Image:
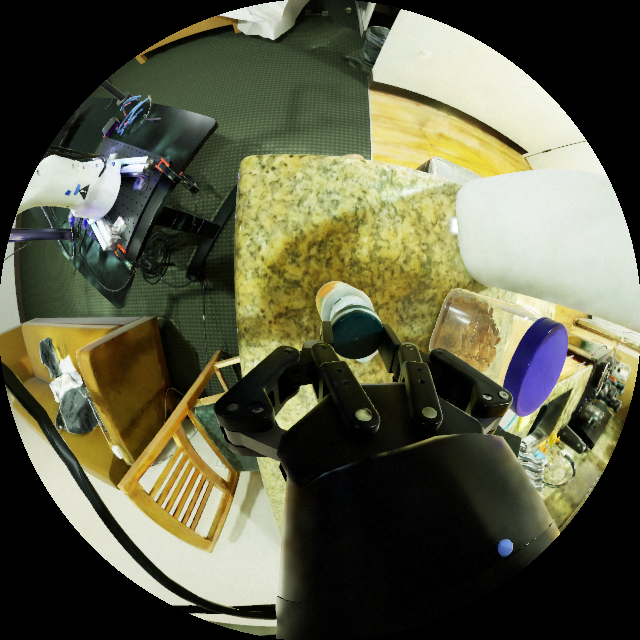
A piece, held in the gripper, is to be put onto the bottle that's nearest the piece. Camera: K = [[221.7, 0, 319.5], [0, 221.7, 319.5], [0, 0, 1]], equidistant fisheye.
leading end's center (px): x=354, y=328
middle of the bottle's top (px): x=354, y=321
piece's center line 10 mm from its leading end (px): x=356, y=335
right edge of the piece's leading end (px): x=380, y=328
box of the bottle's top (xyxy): [332, 299, 376, 342]
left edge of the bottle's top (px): x=331, y=322
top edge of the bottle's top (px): x=355, y=298
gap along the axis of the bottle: 16 mm
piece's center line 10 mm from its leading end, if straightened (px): x=357, y=332
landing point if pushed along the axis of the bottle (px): x=350, y=322
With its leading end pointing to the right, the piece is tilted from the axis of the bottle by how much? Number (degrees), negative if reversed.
+5
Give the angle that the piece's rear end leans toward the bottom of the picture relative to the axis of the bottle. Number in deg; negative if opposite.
+15
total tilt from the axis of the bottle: 16 deg
